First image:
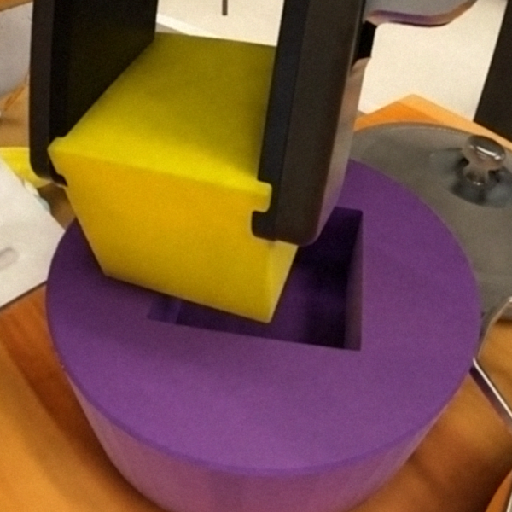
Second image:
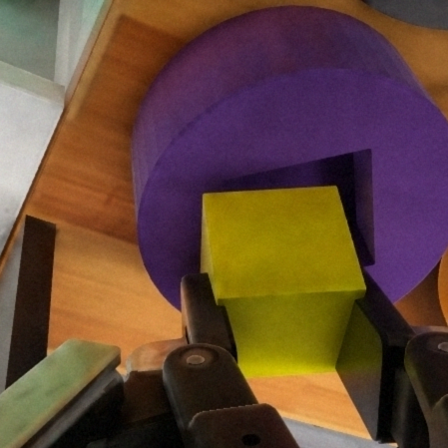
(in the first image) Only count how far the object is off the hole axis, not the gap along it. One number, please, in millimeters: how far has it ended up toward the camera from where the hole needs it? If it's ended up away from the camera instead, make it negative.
-3.3 mm

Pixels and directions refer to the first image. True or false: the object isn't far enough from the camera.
False

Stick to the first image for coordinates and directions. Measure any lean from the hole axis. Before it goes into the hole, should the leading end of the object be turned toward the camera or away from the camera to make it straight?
toward

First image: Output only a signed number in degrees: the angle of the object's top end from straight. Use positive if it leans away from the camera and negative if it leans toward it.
-10

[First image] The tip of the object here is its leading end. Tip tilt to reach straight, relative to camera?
10° toward the camera.

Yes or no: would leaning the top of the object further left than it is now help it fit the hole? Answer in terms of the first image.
no

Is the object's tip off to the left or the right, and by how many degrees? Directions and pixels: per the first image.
The right, 4°

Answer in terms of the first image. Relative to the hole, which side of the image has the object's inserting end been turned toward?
Right

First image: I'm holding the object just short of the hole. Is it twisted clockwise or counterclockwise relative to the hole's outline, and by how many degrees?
Clockwise, 10 degrees.

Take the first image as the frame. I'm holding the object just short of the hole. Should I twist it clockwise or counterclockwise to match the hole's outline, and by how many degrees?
Counterclockwise, 10 degrees.

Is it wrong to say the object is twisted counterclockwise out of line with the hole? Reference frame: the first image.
Yes

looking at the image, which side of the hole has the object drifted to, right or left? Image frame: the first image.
left

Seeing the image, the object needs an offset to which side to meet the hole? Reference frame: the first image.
The right
